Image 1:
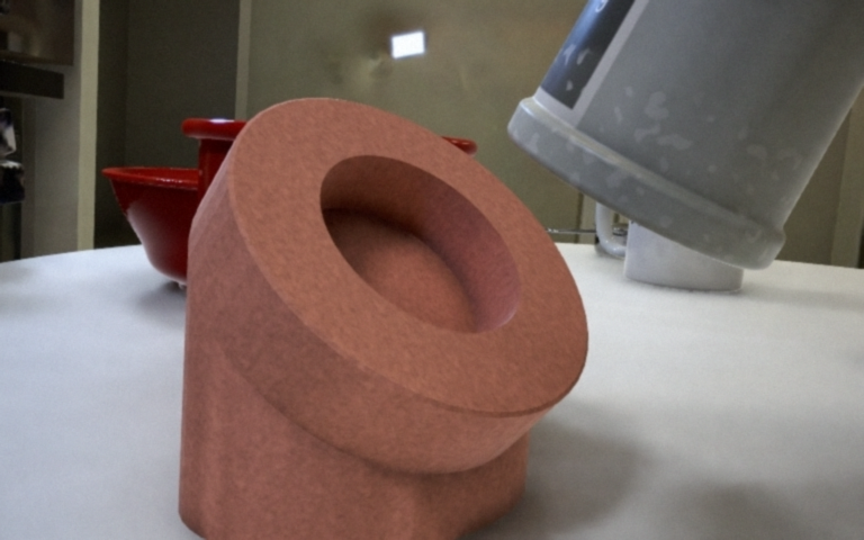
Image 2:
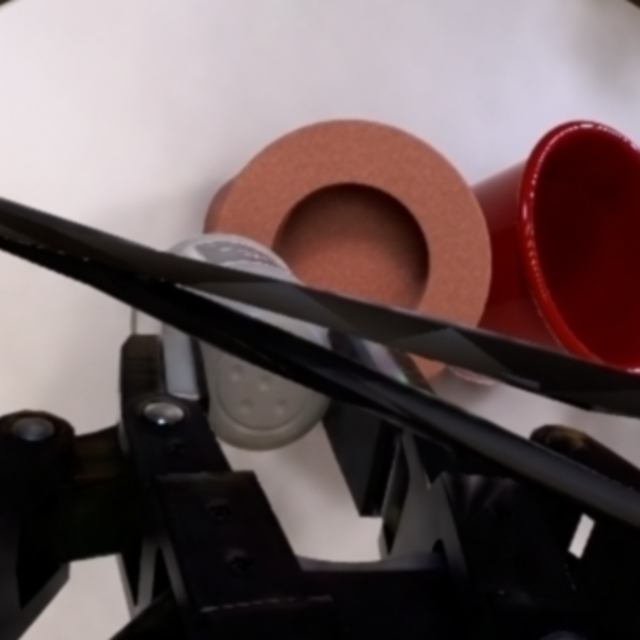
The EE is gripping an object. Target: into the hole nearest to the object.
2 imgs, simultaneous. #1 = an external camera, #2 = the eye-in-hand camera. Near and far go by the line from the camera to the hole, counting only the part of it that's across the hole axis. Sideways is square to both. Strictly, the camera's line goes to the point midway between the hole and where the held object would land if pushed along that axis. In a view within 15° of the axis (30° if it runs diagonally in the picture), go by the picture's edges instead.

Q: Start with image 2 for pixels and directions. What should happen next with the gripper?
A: Tilt the object's back end 20° to the left and 4° toward the bottom of the picture, pivoting on its leading end. Shift the object 31 mm to the right and 10 mm toward the top of the picture. Then guide it straight in.
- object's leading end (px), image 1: [633, 197]
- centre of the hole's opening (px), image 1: [425, 238]
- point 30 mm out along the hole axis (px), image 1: [506, 136]
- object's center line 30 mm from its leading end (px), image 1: [735, 20]
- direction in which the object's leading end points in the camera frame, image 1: [-0.43, 0.85, 0.31]
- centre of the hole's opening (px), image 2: [349, 264]
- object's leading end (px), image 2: [217, 320]
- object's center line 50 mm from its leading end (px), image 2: [246, 358]
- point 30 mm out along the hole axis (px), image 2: [341, 280]
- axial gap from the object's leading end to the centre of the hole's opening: 46 mm
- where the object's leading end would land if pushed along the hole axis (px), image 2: [249, 289]
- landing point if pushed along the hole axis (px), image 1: [472, 365]

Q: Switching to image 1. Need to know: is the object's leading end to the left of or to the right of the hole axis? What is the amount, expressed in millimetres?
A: right, 24 mm
